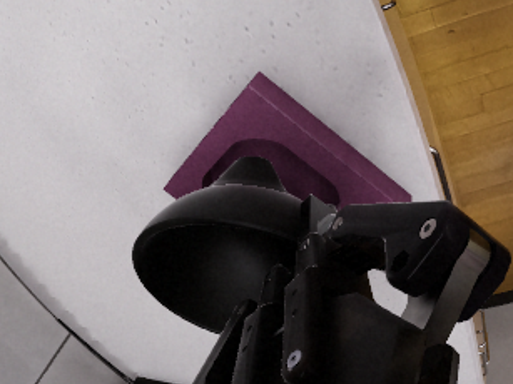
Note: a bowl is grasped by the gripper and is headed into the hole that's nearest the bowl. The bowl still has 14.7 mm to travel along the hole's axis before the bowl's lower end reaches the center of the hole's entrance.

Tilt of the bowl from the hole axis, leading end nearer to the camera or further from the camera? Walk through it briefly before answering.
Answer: If it were straight, the bowl would be seen about 46° from end-on
It's seen about 49° from end-on
Its tail end leans 49 - 46 = 3° further from the camera, so its leading end points nearer to the camera
Final answer: nearer

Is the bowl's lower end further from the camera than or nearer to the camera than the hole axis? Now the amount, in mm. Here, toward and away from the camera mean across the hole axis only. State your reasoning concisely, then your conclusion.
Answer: Leading end at [264, 211], hole at [268, 199]
Gap along the axis ≈ 14.7 mm
Pushed straight in, it lands at [270, 196]
Its miss has a component of 3.7 px nearer to the camera
Scale that way ≈ 1.1 px/mm
Offset = 3.7 / 1.1 = 3.4 mm
Final answer: nearer, 3.4 mm

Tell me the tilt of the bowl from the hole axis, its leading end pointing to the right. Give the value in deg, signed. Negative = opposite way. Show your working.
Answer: Leading end at [264, 211]
50 mm back along its center line: [246, 277]
If it were straight, that would be at [238, 272]
The difference has a component of 9.1 px to the right
At about 1.88 px/mm, that's 9.1 / 1.88 = 4.8 mm
Its tail end leans asin(4.8 / 50) = 6° that way, so its leading end points to the left
Final answer: -6
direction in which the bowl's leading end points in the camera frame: [0.17, -0.50, 0.85]
